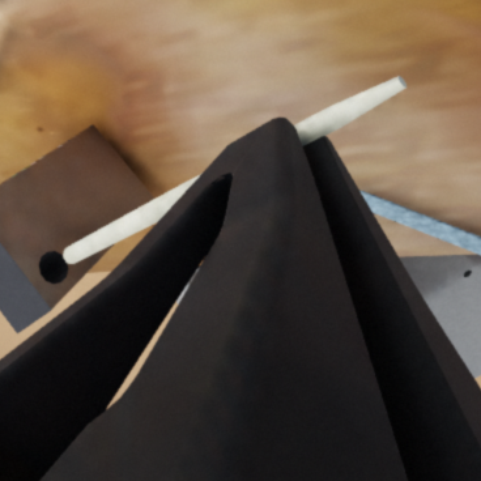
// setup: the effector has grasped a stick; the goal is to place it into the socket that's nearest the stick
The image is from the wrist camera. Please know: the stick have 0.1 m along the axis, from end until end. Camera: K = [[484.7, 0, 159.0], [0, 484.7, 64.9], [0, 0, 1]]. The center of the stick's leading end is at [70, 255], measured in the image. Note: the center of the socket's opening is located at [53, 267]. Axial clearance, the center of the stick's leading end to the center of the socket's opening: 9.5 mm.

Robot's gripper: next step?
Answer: Tilt the stick's rear end 5.8 degrees up in the image and 3.4 degrees away from the camera, pivoting on its leading end. Then slide it straight in.
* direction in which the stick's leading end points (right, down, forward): [-0.61, 0.50, 0.62]
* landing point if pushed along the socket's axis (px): [55, 267]
